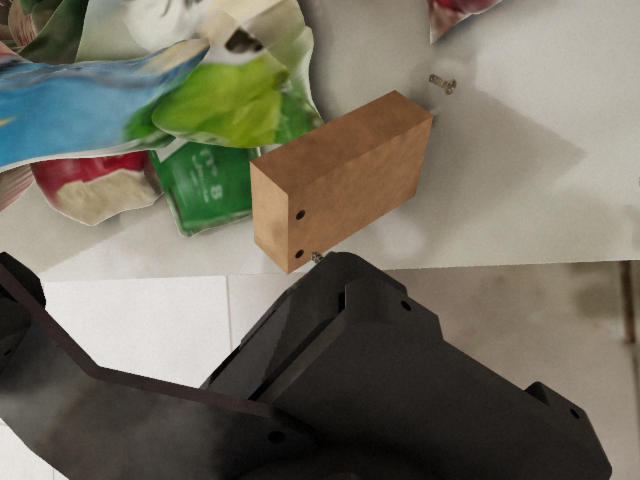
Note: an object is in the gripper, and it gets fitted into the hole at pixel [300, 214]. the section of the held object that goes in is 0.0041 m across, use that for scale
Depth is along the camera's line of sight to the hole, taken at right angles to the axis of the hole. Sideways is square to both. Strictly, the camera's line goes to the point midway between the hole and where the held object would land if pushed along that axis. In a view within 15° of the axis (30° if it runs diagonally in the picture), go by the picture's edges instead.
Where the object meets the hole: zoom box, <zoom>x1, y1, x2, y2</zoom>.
<zoom>220, 190, 330, 300</zoom>
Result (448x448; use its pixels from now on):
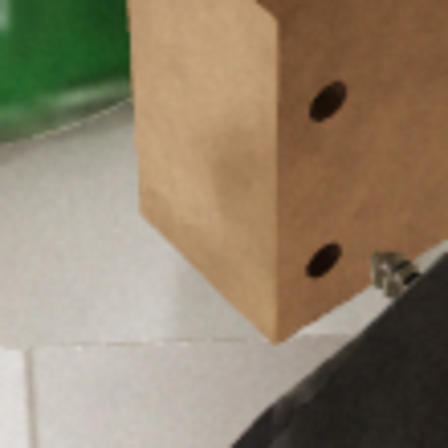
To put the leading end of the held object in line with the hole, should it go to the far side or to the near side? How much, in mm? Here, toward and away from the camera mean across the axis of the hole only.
12 mm to the far side
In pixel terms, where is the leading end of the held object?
[374, 256]
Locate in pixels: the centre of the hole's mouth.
[328, 101]
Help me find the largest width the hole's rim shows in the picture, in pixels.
49
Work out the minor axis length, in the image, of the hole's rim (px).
26
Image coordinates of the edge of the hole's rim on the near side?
[318, 92]
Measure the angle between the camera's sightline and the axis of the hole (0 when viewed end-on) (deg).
58.0
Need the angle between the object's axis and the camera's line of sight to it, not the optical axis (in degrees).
64.6
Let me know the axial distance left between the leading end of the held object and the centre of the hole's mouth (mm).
22
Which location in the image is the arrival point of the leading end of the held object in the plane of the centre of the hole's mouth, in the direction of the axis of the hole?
[223, 116]
